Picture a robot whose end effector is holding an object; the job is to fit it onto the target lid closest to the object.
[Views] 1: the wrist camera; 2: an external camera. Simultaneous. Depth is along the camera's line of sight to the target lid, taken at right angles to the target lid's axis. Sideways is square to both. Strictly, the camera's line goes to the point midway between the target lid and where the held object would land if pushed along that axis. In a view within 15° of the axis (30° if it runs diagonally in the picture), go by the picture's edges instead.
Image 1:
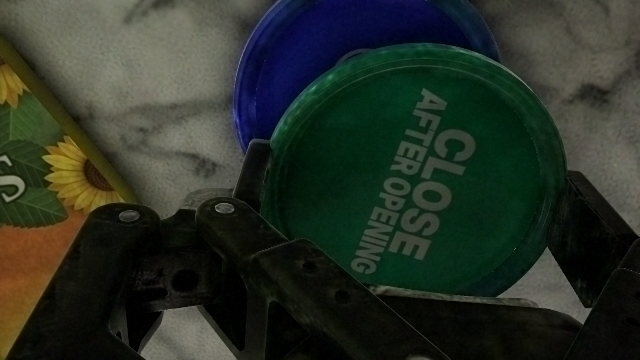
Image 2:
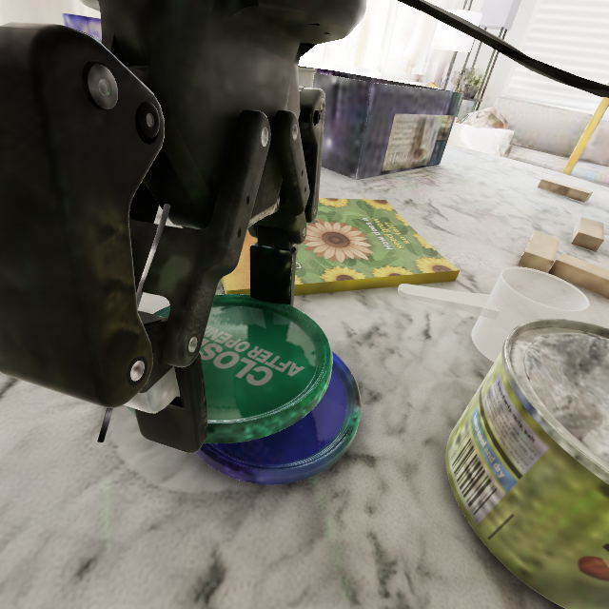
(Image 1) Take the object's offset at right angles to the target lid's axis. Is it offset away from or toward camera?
Away

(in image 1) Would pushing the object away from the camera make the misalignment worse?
Yes

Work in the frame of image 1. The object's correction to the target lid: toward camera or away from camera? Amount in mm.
Toward camera, 20.2 mm.

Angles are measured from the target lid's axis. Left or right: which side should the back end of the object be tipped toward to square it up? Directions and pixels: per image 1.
Right

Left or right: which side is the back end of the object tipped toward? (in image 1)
Left
